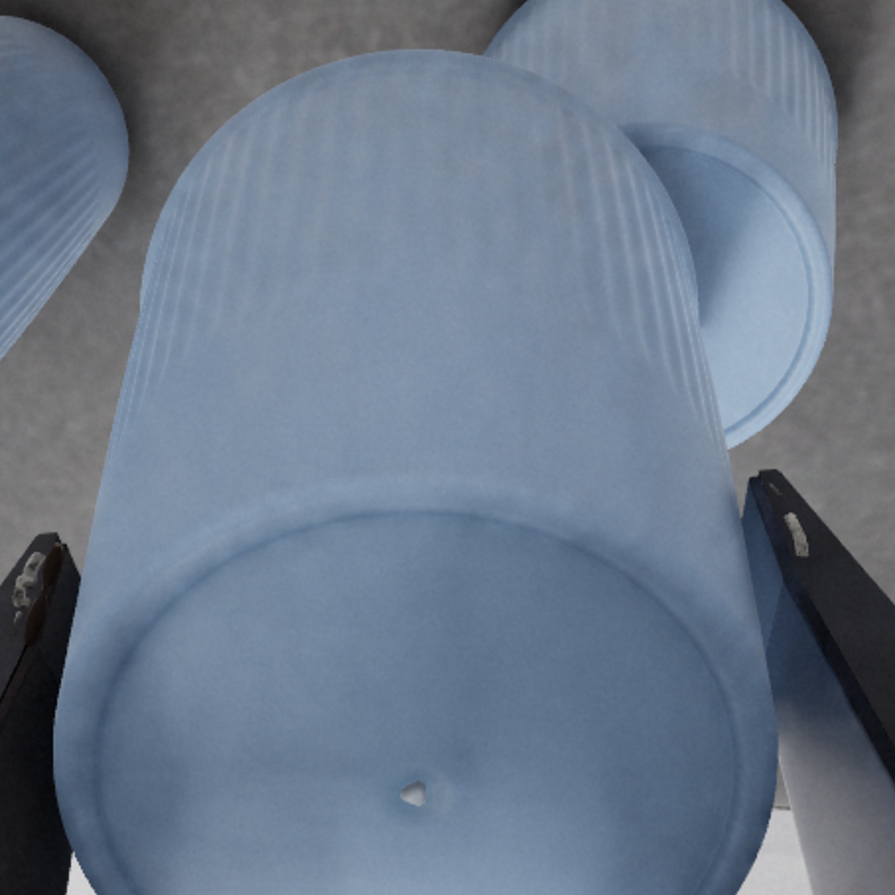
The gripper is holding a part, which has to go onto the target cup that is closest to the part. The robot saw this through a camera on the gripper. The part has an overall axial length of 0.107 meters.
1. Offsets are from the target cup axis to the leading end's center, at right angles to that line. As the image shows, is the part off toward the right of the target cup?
No
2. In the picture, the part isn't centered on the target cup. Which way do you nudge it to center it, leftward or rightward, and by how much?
Rightward, 32.7 mm
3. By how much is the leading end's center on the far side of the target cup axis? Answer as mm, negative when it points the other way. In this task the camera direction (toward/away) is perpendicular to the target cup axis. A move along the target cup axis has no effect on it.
+8.2
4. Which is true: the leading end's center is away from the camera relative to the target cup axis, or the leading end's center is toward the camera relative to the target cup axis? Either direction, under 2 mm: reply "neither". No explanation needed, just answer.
away
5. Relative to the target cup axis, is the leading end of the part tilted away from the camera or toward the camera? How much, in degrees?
away, 3°
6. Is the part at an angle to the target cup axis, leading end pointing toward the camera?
no
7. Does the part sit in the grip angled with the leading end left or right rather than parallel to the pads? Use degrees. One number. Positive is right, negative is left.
+1
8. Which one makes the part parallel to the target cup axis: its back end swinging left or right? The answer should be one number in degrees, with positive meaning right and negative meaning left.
-8
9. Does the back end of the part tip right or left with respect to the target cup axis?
right
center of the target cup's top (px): [642, 309]
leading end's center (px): [418, 334]
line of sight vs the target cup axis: 20°
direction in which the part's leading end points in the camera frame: [0.01, -0.43, 0.90]
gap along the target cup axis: 9.4 mm
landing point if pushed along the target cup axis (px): [427, 313]
